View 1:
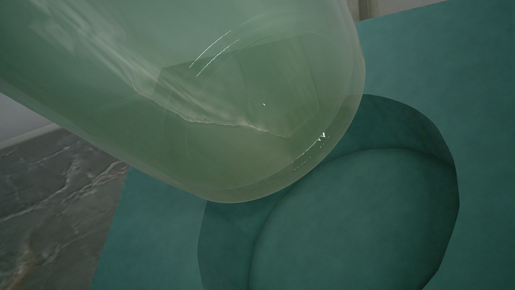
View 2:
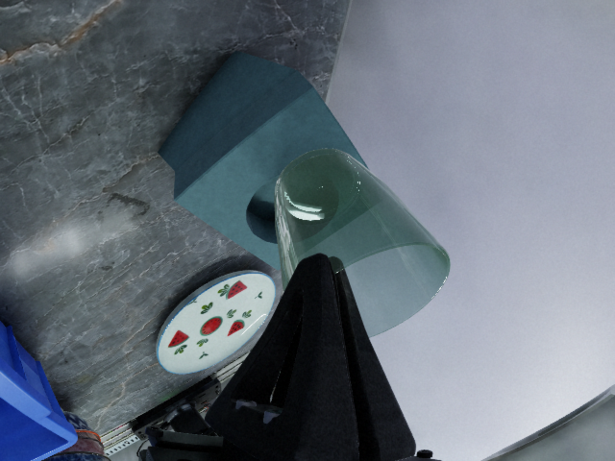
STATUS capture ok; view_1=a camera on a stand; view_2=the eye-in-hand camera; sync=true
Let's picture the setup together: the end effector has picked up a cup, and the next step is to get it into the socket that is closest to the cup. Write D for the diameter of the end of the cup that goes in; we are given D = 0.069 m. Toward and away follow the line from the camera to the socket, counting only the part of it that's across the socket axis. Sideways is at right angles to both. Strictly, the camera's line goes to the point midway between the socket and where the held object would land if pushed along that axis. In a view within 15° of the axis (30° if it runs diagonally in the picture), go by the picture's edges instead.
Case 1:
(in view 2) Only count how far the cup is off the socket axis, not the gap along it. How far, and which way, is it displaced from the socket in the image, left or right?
22.4 mm right

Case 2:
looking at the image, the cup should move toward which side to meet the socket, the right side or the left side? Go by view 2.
the left side

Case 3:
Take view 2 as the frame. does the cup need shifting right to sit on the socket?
no

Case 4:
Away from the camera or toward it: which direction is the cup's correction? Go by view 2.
Away from the camera.

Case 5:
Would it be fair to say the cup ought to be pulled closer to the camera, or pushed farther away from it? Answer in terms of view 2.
pushed
